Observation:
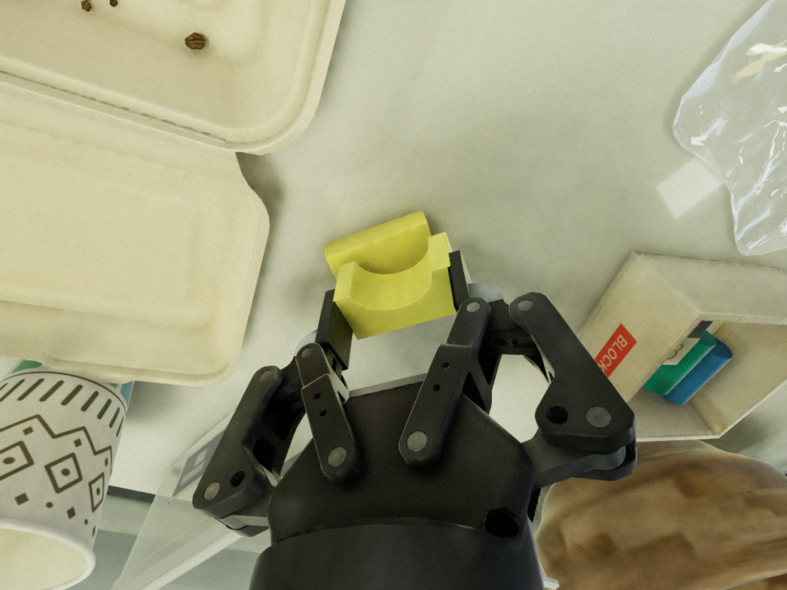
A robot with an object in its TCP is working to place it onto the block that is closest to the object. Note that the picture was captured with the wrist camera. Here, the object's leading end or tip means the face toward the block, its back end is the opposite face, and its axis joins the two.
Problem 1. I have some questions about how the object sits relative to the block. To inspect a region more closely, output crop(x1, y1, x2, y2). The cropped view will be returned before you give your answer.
crop(310, 130, 520, 340)
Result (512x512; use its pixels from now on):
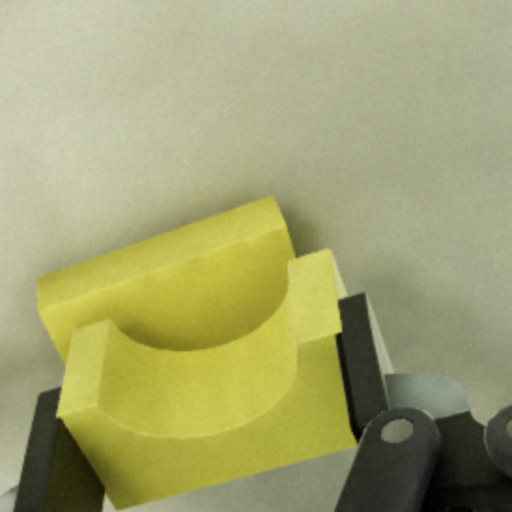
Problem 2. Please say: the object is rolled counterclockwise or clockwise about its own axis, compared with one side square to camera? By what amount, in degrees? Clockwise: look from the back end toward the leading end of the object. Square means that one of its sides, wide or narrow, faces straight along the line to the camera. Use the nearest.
counterclockwise, 21°
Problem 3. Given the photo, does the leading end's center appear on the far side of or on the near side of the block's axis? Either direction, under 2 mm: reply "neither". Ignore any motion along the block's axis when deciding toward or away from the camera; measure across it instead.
neither
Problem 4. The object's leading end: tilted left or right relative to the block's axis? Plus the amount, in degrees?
right, 10°
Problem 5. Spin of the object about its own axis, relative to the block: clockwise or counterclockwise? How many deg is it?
counterclockwise, 5°
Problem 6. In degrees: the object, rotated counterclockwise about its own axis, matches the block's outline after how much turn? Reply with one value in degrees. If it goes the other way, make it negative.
-5
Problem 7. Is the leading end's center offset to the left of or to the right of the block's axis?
right
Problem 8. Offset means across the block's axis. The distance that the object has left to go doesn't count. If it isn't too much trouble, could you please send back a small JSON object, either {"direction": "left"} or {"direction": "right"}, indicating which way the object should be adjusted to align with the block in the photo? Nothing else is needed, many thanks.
{"direction": "left"}
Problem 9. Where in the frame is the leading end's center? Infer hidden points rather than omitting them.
[220, 341]
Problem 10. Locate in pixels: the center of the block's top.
[180, 318]
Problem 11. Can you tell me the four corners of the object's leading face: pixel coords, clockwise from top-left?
[72, 330], [330, 246], [368, 351], [126, 422]
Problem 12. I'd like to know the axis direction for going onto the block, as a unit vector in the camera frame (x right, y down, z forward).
[-0.16, -0.63, 0.76]
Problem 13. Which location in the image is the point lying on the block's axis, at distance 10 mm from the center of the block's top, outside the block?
[186, 343]
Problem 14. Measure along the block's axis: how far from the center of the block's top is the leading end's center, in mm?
13.4 mm
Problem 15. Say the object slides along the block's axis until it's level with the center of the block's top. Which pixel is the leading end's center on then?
[211, 307]
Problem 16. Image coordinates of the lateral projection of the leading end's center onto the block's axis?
[188, 352]
